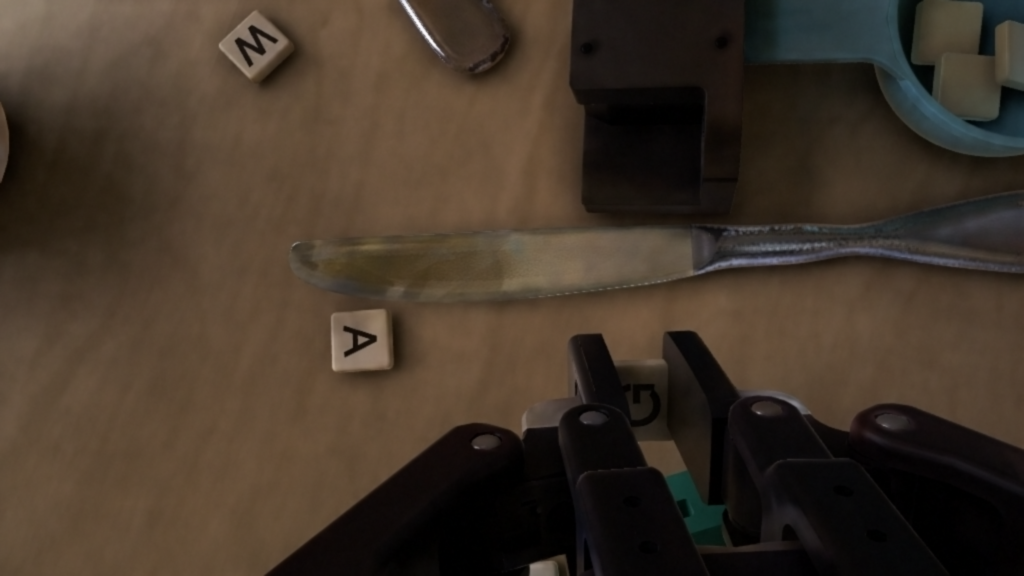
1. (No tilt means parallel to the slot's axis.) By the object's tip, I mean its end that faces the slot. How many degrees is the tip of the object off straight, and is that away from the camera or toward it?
4°, toward the camera
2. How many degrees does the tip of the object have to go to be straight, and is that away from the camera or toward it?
4°, away from the camera
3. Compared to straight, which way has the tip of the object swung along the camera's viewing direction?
Toward the camera
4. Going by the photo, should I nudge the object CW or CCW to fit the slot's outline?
Nudge it 8° CCW.
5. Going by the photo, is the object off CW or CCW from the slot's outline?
It's off 8° CW.
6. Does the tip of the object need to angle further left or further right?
Further right
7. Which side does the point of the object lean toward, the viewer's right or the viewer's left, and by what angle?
The viewer's left, 13°
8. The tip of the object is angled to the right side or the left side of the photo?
It is angled to the left side.
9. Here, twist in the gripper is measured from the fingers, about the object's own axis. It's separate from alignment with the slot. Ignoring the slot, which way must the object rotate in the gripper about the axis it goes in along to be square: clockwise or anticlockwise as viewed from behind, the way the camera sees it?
anticlockwise
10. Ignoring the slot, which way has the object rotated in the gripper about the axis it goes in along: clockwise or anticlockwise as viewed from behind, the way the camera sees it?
clockwise
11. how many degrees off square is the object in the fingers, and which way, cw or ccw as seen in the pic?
6° cw
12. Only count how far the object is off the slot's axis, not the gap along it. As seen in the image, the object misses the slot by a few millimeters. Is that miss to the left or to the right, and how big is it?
To the right, 2 mm
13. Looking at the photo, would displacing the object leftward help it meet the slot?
Yes
